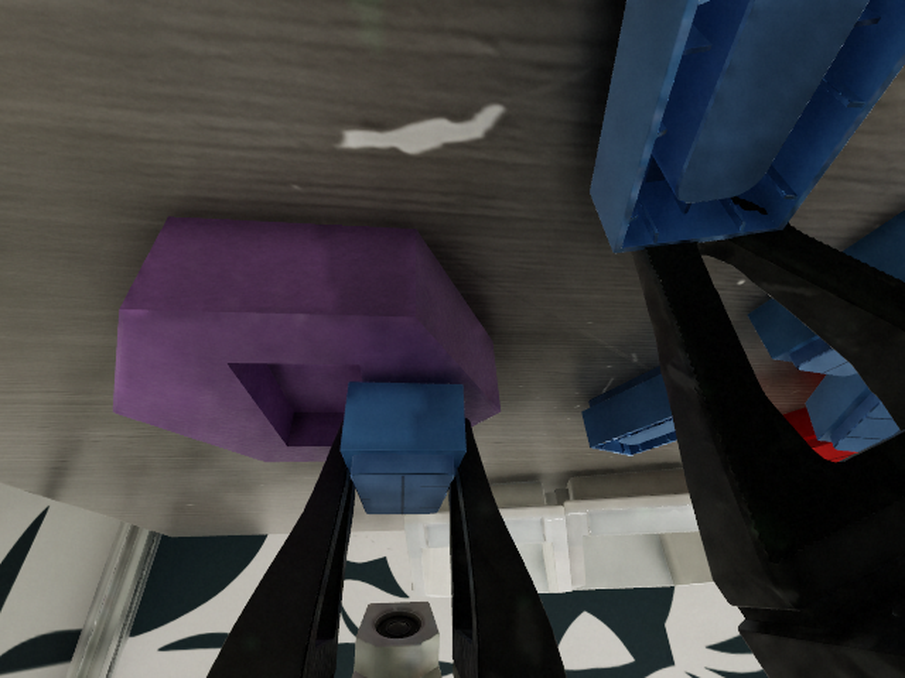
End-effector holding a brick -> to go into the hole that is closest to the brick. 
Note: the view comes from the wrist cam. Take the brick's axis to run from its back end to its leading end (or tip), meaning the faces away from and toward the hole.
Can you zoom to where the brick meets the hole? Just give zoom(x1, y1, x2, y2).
zoom(150, 178, 650, 678)
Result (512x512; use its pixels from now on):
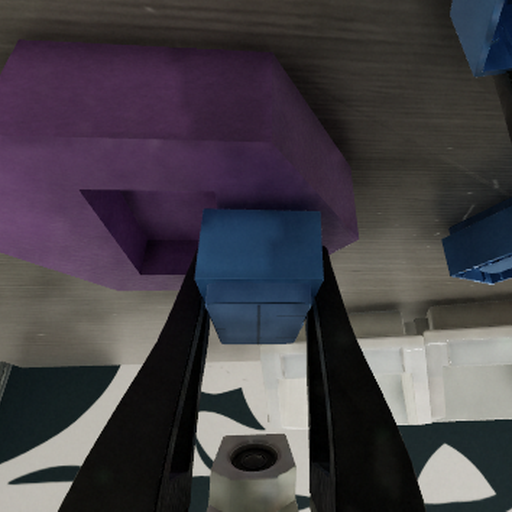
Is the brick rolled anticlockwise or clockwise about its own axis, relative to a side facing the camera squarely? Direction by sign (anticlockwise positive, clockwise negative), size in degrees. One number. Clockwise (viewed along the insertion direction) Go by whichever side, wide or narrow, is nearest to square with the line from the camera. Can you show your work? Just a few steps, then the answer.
Across its leading end, its midline runs from (213, 251) to (308, 252)
Square to the camera, that would run from (213, 251) to (308, 252)
So it's rolled about 0°
Answer: 0
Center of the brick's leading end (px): (261, 251)
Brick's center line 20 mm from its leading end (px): (259, 313)
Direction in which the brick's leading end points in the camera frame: [-0.03, -0.84, 0.54]
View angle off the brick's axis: 69°
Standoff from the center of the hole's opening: 2.3 mm
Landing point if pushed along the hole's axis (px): (261, 245)
